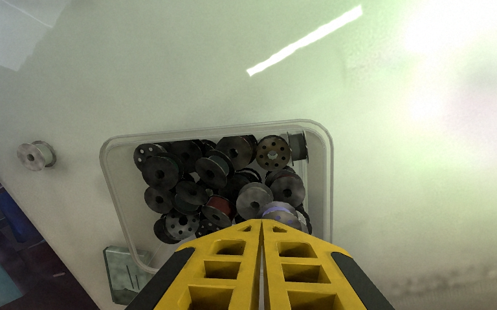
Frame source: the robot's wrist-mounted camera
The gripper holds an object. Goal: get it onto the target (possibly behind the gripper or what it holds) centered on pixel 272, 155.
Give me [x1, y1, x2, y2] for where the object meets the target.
[200, 120, 370, 290]
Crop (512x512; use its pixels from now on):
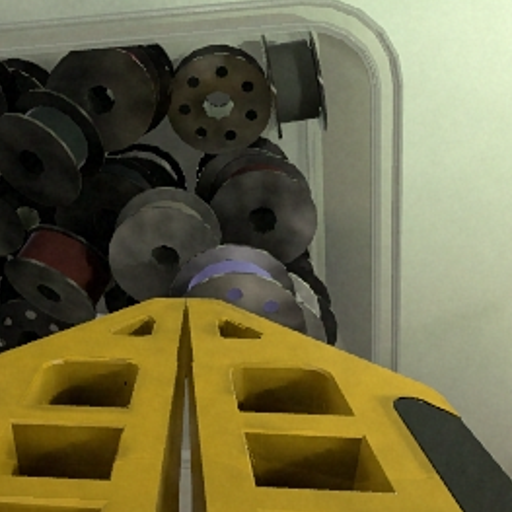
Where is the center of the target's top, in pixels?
(218, 105)
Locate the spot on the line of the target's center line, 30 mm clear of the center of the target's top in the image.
(218, 164)
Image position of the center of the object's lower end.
(232, 300)
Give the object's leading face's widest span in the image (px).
126
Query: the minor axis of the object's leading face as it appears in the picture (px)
108
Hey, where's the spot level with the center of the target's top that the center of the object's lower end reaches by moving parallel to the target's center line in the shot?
(229, 218)
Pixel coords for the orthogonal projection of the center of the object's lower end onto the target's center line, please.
(218, 161)
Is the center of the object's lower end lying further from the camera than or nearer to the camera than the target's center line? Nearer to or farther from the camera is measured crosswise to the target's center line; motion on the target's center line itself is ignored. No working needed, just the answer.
Further
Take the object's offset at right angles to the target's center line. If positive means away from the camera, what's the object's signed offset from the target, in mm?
+24.9 mm
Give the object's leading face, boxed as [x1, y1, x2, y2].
[170, 244, 295, 352]
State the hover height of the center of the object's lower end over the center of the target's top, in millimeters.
28.7
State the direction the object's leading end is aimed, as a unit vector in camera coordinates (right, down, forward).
[0.04, -0.29, 0.96]
